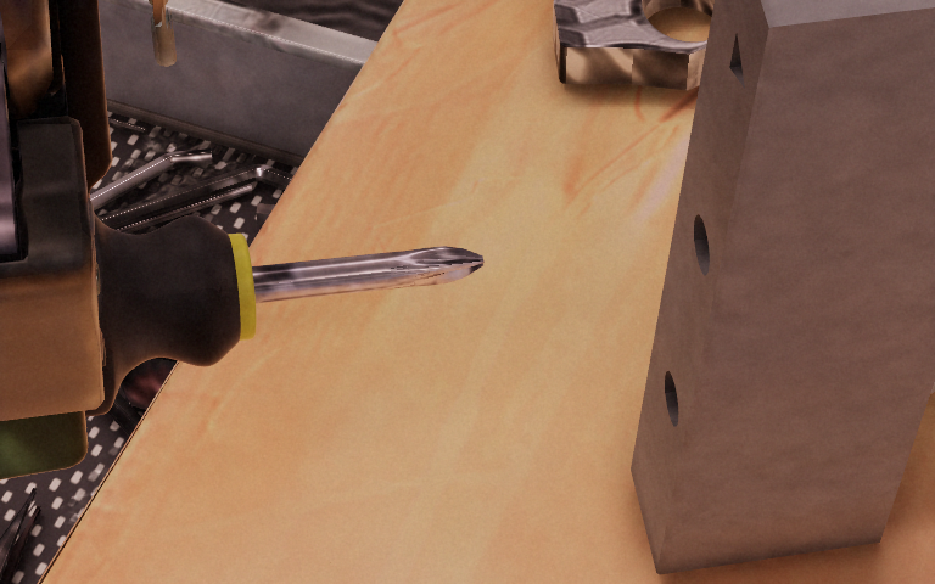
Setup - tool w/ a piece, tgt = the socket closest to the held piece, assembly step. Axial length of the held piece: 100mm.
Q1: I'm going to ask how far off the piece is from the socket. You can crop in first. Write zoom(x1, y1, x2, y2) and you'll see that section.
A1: zoom(210, 0, 790, 580)
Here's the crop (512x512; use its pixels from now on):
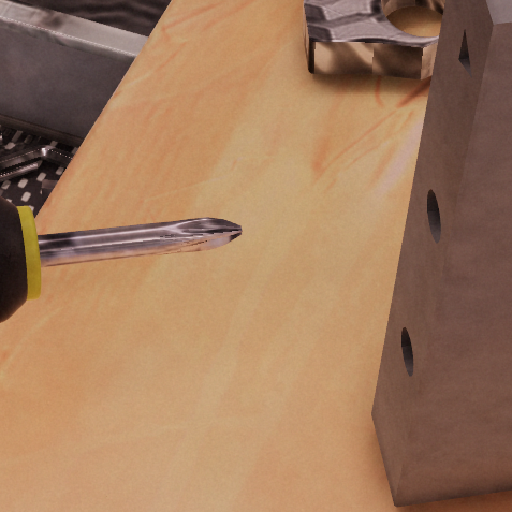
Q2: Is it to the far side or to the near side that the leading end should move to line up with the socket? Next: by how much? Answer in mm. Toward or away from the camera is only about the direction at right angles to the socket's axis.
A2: far side, 1.8 mm
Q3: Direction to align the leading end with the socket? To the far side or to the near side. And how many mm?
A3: far side, 1.8 mm
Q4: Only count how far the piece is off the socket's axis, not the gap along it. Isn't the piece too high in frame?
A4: Yes
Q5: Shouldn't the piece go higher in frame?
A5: No
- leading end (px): [241, 230]
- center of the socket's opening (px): [433, 216]
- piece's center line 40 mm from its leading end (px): [19, 253]
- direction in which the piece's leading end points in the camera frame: [0.98, -0.11, 0.16]
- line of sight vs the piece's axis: 80.1°
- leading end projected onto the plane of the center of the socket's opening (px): [434, 204]
